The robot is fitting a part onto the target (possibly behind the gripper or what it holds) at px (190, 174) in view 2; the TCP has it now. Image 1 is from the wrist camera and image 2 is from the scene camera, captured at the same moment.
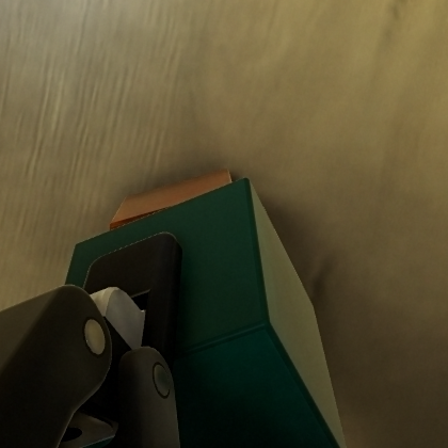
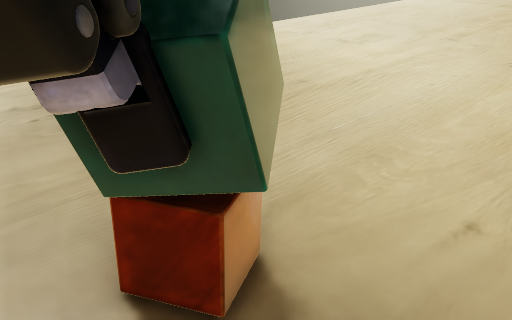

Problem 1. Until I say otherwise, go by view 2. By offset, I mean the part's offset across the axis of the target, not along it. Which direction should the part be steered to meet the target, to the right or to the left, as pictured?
It should be steered to the left.

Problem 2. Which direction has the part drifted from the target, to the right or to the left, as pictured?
It has drifted to the right.

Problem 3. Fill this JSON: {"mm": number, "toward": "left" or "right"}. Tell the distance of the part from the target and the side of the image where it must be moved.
{"mm": 4, "toward": "left"}

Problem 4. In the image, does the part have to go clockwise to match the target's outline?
Yes.

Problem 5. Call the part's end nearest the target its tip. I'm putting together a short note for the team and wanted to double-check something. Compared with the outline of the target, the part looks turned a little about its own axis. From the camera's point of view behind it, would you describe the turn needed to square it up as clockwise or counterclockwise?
Clockwise

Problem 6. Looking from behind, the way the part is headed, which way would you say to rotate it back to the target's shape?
Clockwise.

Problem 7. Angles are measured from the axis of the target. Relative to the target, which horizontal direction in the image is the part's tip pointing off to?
Right

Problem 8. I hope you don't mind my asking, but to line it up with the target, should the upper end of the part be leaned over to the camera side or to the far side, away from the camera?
Far side

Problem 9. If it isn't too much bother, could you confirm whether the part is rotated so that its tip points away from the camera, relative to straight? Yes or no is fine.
Yes
